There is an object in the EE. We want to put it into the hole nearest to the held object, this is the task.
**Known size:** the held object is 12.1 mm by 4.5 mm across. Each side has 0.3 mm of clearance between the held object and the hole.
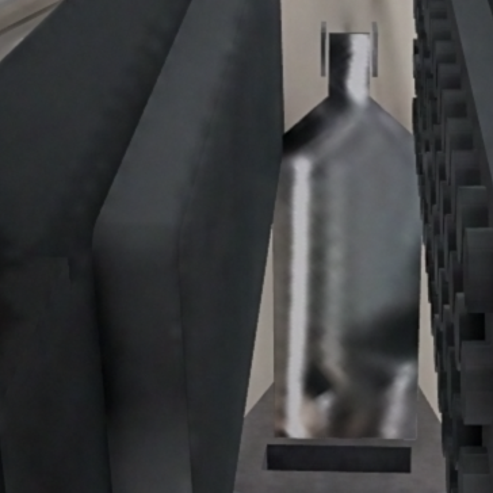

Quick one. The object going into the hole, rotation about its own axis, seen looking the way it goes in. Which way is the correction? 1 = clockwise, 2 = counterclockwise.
1
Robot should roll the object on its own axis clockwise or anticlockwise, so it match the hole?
clockwise
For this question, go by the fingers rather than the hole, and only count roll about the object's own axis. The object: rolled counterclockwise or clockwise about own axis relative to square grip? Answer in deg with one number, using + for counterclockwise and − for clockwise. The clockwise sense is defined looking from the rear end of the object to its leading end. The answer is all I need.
1.0
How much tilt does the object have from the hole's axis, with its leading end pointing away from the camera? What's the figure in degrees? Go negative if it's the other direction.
4.4
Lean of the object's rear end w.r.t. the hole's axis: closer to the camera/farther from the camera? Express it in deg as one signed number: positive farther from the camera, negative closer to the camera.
-4.4
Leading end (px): (345, 426)
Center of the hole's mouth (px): (337, 458)
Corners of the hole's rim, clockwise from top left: (266, 444), (411, 446), (411, 473), (260, 470)
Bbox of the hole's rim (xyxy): [260, 444, 411, 473]
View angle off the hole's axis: 64.4°
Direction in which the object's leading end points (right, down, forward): [-0.01, 0.95, 0.31]
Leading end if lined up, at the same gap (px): (337, 428)
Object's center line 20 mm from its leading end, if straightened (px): (345, 202)
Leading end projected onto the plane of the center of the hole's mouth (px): (345, 456)
